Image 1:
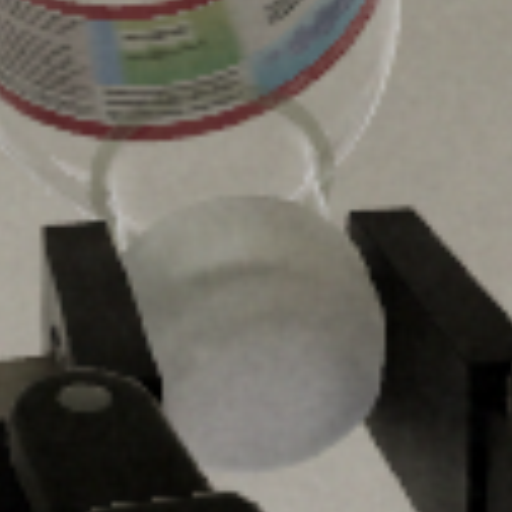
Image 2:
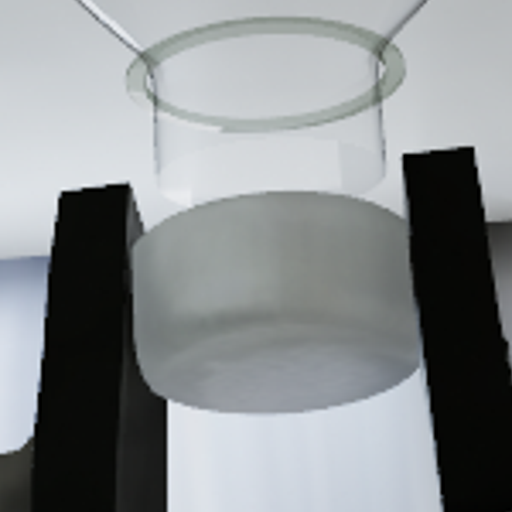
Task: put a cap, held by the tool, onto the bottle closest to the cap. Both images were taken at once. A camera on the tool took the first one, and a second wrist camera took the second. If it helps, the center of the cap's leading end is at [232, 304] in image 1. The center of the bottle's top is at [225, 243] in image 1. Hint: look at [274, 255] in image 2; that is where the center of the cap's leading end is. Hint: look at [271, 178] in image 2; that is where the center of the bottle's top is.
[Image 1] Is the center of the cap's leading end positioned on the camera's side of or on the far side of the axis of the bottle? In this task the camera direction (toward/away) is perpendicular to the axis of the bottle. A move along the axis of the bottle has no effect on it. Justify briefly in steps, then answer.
Image 1: leading end at [232, 304], bottle at [225, 243]
Image 2: leading end at [274, 255], bottle at [271, 178]
Let g be the gap along the axis, d the offset away from image 1's camera, and s the offset to the right in image 1
s ≈ -0.9 mm
In image 1 it looks 6.4 mm out along the axis: 0.7 g + 0.71 d = 6.4
In image 2 it looks 7.4 mm out along the axis: 0.94 g + 0.31 d - 0.11 s = 7.4
Solving: g = 7.1 mm, d = 2.0 mm
Final answer: far side

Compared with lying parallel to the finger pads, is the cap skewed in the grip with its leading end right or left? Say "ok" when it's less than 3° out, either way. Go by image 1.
ok

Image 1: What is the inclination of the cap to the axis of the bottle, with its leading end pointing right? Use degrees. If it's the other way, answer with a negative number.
-3

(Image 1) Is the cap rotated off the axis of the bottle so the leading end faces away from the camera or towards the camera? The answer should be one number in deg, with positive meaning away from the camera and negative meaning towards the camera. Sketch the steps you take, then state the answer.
If it were straight, the cap would be seen about 47° from end-on
It's seen about 39° from end-on
Its back end leans 47 - 39 = 8° towards the camera, so its leading end points away from the camera
Final answer: 8

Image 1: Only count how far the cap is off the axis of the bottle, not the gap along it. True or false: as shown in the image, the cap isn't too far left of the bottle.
False

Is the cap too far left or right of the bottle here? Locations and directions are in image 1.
left

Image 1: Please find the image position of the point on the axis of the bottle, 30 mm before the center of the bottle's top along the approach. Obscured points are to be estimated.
[280, 466]

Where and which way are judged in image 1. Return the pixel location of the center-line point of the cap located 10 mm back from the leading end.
[252, 366]

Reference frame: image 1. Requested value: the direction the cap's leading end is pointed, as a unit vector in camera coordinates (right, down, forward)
[-0.04, -0.44, 0.90]

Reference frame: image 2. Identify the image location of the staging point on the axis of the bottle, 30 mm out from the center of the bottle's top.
[290, 497]

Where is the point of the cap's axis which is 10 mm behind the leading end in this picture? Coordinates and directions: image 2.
[281, 354]

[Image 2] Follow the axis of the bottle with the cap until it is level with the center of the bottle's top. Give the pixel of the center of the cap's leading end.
[270, 186]

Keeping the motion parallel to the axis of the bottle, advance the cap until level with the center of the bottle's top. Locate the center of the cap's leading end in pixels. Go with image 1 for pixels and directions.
[221, 257]
